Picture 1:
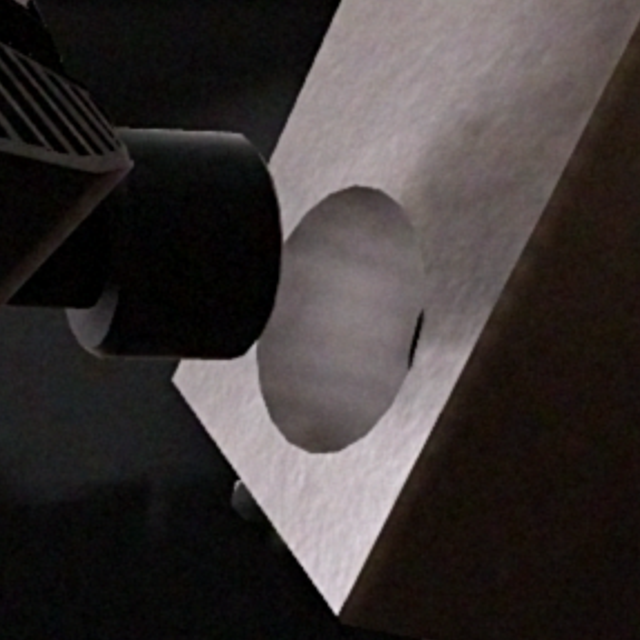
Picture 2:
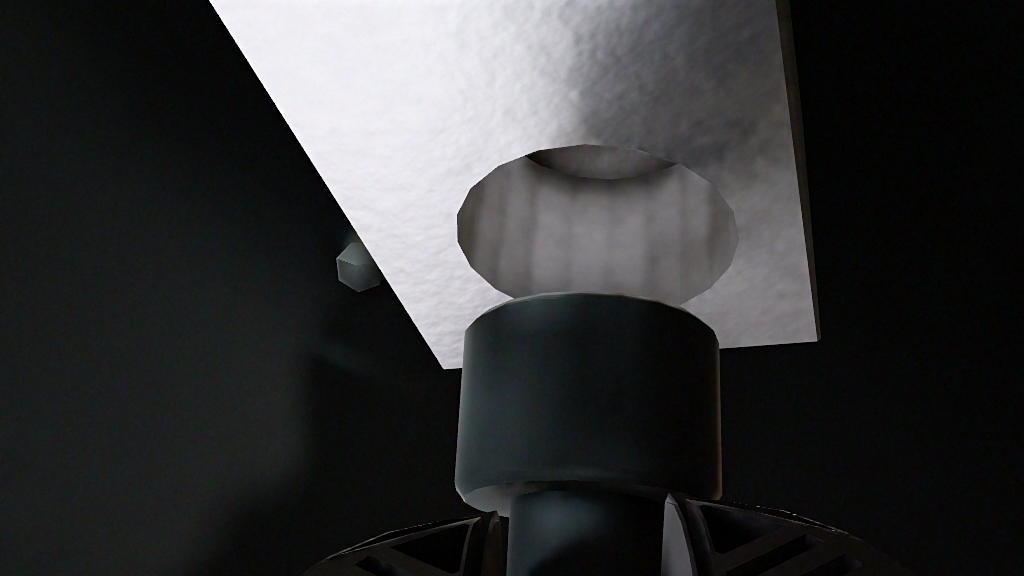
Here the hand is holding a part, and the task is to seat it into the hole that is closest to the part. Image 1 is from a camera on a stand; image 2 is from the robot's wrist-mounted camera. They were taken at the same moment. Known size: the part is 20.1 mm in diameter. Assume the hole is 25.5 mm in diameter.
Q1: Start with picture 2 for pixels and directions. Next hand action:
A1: Tilt the part's back end 14 degrees closer to the camera, pivoting on its leading end. Move the part 5 mm farther from the camera. Then guide it straight in.
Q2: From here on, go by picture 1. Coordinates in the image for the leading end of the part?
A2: (238, 245)
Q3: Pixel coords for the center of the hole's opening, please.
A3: (333, 317)
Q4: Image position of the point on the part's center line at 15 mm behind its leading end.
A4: (78, 241)
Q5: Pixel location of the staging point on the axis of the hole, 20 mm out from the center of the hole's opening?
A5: (147, 269)
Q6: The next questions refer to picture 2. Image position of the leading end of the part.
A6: (590, 331)
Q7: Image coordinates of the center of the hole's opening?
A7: (595, 240)
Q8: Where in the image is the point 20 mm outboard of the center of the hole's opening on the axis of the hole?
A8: (583, 435)
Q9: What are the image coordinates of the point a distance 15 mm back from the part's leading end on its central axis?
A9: (586, 518)
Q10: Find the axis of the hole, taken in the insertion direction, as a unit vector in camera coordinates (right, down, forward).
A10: [0.09, -0.81, 0.57]
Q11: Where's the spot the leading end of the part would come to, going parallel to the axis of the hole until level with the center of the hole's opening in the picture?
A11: (598, 205)
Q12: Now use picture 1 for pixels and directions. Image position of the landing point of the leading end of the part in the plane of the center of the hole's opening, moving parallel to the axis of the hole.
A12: (362, 278)
